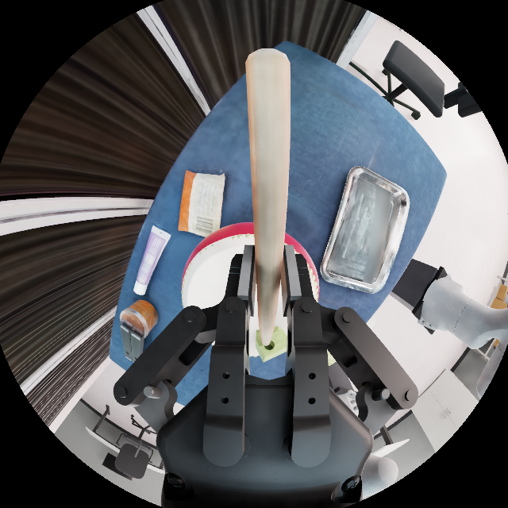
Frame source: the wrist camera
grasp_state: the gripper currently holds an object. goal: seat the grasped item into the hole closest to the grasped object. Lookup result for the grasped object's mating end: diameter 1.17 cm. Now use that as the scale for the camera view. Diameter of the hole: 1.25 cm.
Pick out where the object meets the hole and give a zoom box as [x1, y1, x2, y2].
[220, 270, 320, 370]
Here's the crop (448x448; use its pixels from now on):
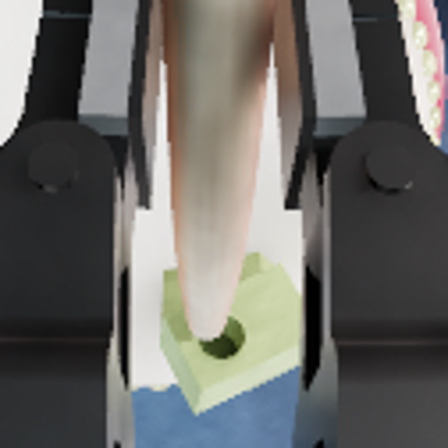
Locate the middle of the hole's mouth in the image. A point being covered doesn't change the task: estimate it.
(221, 336)
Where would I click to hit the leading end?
(206, 324)
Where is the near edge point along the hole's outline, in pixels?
(215, 358)
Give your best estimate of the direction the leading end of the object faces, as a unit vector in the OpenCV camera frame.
[0.04, 0.73, 0.68]
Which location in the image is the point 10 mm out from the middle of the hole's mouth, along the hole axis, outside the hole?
(224, 326)
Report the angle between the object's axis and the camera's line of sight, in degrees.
20 degrees
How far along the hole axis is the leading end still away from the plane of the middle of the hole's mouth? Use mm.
Can't tell exactly at this size: roughly 0 to 14 mm. A closer look would help.
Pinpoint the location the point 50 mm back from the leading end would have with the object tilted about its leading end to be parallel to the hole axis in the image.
(223, 255)
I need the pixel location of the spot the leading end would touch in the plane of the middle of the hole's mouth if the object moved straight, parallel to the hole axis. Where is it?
(205, 328)
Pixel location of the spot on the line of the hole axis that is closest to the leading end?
(222, 333)
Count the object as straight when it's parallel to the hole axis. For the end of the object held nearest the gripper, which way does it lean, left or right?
left
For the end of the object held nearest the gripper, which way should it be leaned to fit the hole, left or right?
right
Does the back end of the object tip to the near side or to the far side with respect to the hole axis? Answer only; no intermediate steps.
far side
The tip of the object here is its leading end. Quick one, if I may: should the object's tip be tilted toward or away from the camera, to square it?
Away
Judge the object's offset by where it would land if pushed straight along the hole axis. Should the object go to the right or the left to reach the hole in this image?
The right
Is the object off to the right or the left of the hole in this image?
The left
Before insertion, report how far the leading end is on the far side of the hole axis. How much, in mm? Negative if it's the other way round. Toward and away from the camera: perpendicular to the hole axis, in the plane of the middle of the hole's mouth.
+1.2
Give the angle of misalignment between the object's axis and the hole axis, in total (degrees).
4 degrees
